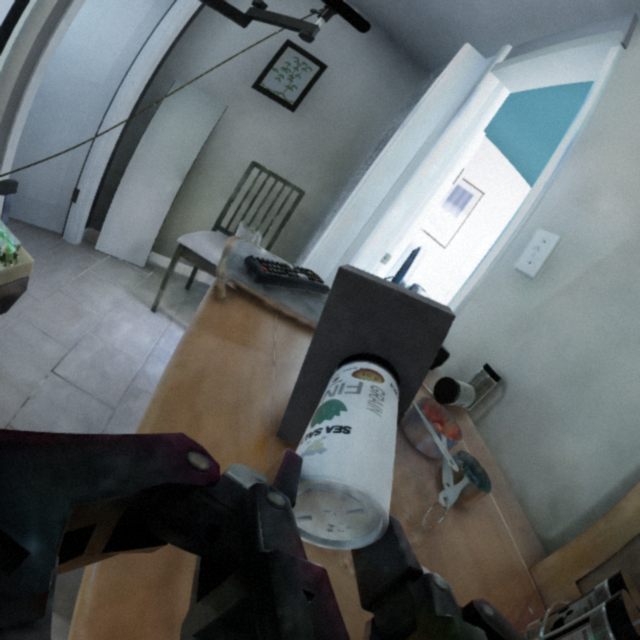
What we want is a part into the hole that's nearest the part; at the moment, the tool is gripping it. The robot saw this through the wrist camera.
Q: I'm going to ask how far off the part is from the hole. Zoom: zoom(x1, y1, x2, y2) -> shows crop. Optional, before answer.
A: zoom(220, 300, 500, 580)
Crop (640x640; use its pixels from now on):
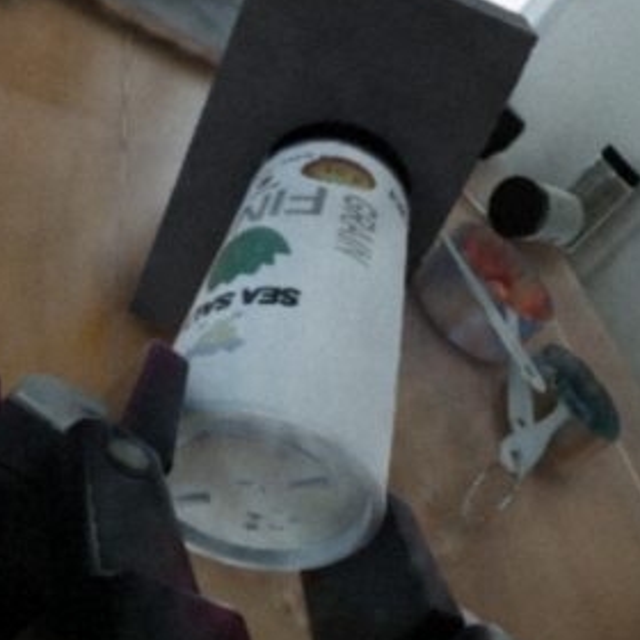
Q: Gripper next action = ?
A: Tilt the part's tail end 2 degrees left and 4 degrees to the near side, pivoting on its leading end. Move the part 0.6 mm to the far side. Then guide it straight in.
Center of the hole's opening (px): [332, 196]
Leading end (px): [327, 212]
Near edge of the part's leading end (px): [349, 140]
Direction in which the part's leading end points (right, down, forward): [0.24, -0.29, 0.93]
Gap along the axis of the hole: 11.1 mm
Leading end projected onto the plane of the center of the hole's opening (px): [332, 194]
